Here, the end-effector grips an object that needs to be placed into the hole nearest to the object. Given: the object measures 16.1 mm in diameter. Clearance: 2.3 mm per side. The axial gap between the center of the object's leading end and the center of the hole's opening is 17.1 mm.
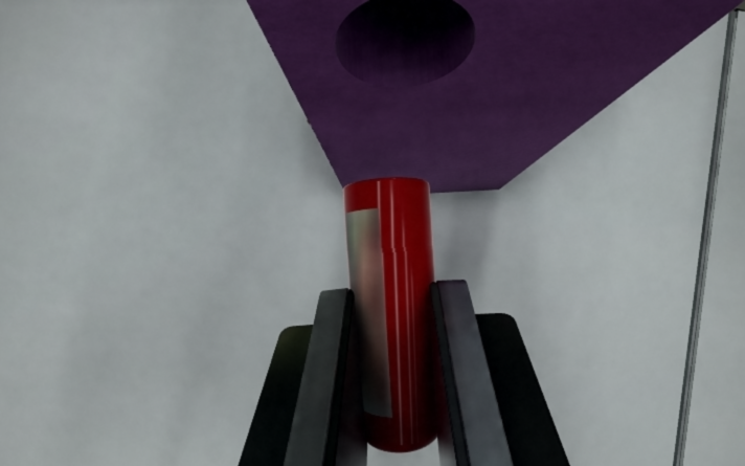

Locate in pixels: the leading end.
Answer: [386, 186]

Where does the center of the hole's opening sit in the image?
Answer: [404, 48]

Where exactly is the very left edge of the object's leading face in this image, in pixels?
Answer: [343, 189]

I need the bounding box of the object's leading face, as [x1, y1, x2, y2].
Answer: [342, 176, 429, 193]

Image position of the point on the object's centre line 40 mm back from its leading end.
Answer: [399, 398]

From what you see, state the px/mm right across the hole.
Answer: 6.7

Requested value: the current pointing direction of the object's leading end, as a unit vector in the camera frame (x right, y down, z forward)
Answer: [-0.06, -1.00, -0.01]

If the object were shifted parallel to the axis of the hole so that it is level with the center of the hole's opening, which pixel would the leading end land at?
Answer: [381, 98]

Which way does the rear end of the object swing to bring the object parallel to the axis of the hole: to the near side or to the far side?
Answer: Near side

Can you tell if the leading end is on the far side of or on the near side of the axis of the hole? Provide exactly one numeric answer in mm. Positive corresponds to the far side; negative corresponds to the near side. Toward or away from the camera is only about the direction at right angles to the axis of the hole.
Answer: +14

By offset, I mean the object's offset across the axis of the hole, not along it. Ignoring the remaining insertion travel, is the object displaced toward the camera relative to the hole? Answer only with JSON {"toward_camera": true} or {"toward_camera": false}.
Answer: {"toward_camera": false}
